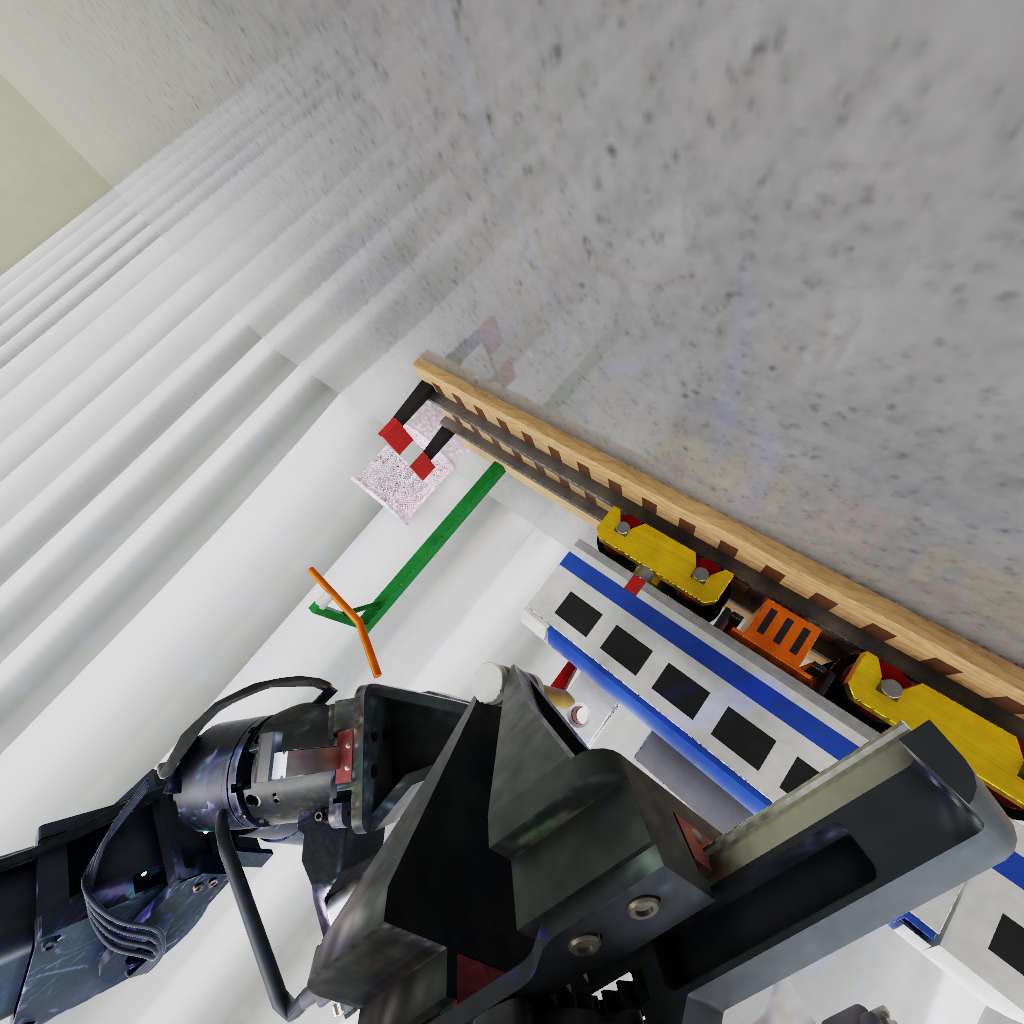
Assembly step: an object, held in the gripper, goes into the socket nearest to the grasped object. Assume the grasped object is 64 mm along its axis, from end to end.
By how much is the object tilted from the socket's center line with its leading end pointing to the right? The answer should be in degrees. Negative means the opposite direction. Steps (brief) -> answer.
Leading end at (571, 701)
50 mm back along its center line: (508, 687)
If it were straight, that would be at (553, 692)
The difference has a component of 46.5 px to the left
At about 2.64 px/mm, that's 46.5 / 2.64 = 17.6 mm
Its back end leans asin(17.6 / 50) = 21° that way, so its leading end points to the right
Final answer: 21
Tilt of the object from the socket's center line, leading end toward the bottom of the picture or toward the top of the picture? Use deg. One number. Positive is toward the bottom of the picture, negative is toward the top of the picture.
3
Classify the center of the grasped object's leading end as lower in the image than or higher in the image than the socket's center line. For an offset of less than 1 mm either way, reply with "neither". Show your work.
Leading end at (571, 701), socket at (578, 715)
Gap along the axis ≈ 18.1 mm
Pushed straight in, it lands at (576, 703)
Its miss has a component of 11.2 px toward the top of the picture
Scale that way ≈ 2.23 px/mm
Offset = 11.2 / 2.23 = 5.0 mm
Final answer: higher
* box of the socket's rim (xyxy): [568, 704, 589, 726]
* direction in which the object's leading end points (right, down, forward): [0.58, 0.42, 0.70]
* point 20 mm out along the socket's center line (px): (573, 713)
